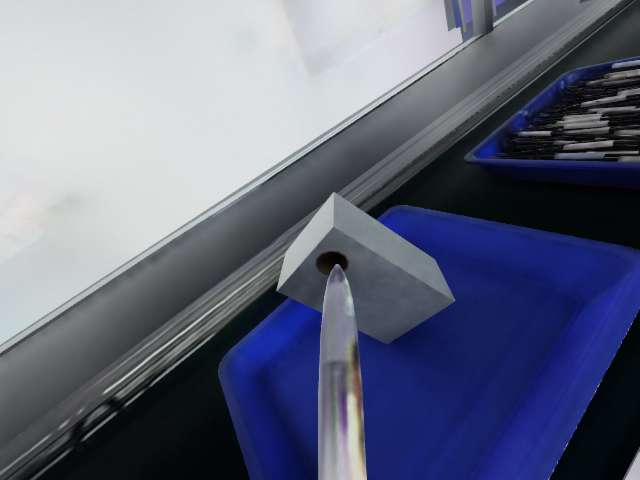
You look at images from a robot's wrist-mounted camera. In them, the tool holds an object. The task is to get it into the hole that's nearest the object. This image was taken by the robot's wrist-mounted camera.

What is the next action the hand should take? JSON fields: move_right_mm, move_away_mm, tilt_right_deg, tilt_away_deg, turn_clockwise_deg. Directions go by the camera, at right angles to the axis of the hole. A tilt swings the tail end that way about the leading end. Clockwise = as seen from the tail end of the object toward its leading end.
{"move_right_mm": -2.8, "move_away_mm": 1.7, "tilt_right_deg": 0, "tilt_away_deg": 5, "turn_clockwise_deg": 0}

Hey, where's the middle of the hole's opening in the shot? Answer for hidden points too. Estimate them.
[332, 263]

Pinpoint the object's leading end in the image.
[337, 265]

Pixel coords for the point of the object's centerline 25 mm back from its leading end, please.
[338, 298]

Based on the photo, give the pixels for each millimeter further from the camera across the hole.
1.4

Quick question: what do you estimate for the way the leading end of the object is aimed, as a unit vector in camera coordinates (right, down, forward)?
[0.04, -0.51, 0.86]

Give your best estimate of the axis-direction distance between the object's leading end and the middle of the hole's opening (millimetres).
3 mm

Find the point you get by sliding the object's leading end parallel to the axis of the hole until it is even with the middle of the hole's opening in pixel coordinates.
[337, 261]
